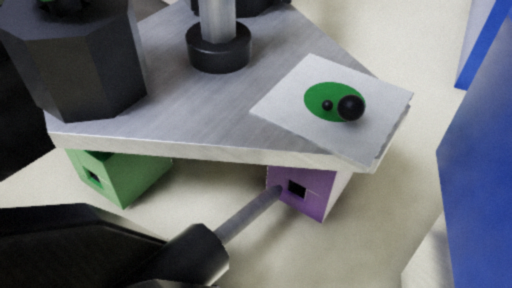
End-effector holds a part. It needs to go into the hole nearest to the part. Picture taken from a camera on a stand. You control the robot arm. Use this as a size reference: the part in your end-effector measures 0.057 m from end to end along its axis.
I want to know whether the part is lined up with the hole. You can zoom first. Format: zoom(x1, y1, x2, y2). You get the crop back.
zoom(210, 130, 360, 280)
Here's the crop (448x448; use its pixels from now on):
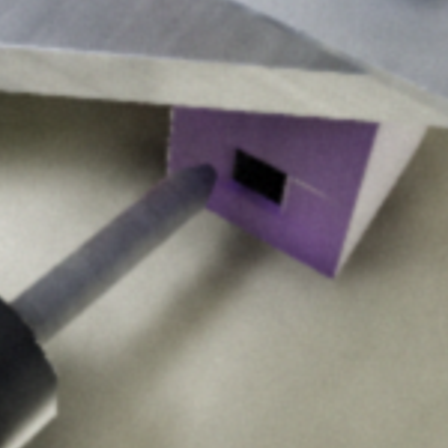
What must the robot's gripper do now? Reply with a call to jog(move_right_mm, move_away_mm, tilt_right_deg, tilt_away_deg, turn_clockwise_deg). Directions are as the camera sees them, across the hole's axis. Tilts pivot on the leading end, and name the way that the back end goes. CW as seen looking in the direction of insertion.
jog(4.3, 2.0, 9, 4, 0)
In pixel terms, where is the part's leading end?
x=211, y=170
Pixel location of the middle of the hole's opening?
x=256, y=179
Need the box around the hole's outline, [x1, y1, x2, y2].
[229, 148, 284, 210]
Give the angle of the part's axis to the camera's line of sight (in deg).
55°
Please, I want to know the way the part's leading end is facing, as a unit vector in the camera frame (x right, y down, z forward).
[0.67, -0.45, 0.59]
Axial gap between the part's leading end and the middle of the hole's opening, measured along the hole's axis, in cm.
0.38 cm
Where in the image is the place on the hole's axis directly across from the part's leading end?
x=237, y=204
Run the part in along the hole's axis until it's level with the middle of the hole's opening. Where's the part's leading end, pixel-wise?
x=230, y=146
